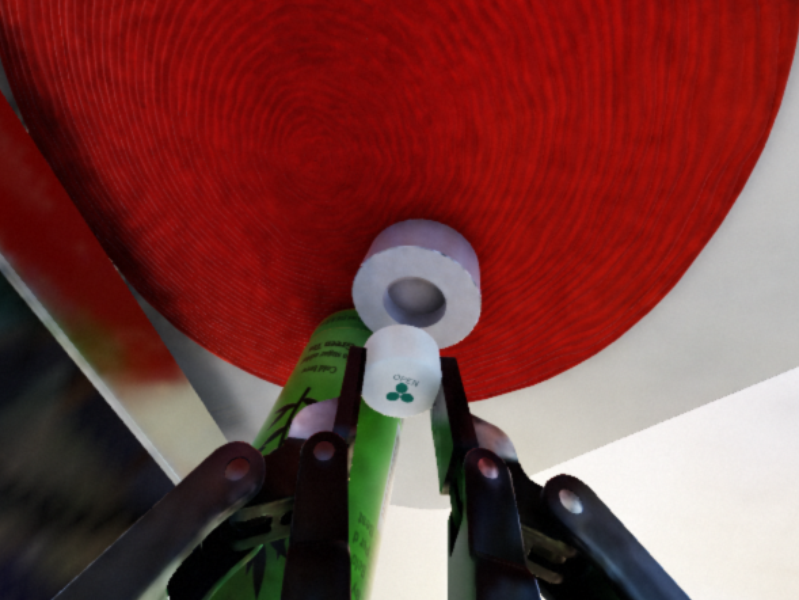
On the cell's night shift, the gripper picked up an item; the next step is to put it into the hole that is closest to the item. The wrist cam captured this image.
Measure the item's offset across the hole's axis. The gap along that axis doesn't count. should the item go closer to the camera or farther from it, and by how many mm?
farther from the camera, 1.6 mm
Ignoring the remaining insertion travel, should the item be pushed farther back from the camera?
Yes.
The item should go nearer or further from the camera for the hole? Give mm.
Further, 1.6 mm.
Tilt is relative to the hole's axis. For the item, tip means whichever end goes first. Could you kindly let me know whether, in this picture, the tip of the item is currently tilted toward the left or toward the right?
The tip is tilted toward the left.
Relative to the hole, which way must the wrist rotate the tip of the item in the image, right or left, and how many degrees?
Right, 10 degrees
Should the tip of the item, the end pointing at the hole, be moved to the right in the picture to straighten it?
Yes
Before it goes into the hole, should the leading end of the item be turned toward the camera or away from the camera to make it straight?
toward
